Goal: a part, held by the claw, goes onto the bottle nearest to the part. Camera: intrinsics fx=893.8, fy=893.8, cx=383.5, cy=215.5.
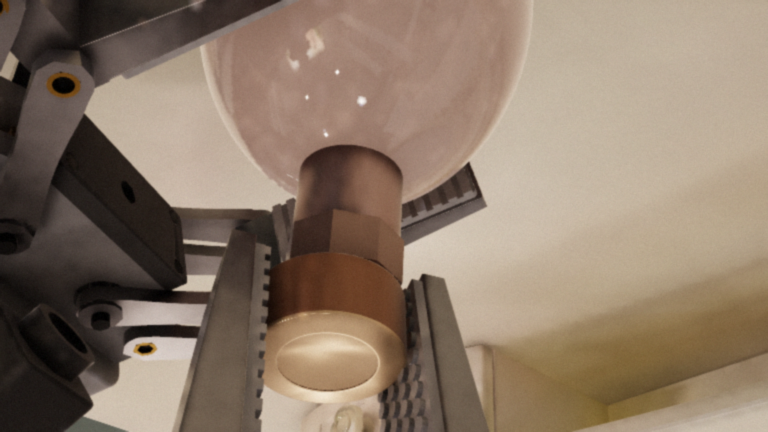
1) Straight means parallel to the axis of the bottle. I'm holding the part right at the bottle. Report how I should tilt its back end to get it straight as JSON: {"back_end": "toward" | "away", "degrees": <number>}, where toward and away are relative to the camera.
{"back_end": "away", "degrees": 8}

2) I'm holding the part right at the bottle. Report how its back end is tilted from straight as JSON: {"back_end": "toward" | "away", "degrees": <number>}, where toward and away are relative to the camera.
{"back_end": "toward", "degrees": 8}

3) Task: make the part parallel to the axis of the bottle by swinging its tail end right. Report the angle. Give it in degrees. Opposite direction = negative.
-3

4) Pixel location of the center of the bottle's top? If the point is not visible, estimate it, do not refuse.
(340, 285)

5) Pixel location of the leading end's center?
(329, 300)

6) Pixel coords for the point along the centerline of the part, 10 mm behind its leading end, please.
(328, 342)

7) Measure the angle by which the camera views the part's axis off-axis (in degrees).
52

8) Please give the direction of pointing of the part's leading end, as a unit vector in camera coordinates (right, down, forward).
[-0.01, -0.72, 0.69]

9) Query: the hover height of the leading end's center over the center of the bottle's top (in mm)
3.4

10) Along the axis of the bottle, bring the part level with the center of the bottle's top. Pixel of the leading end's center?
(331, 285)

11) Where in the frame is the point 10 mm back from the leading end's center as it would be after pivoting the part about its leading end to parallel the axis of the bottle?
(325, 346)
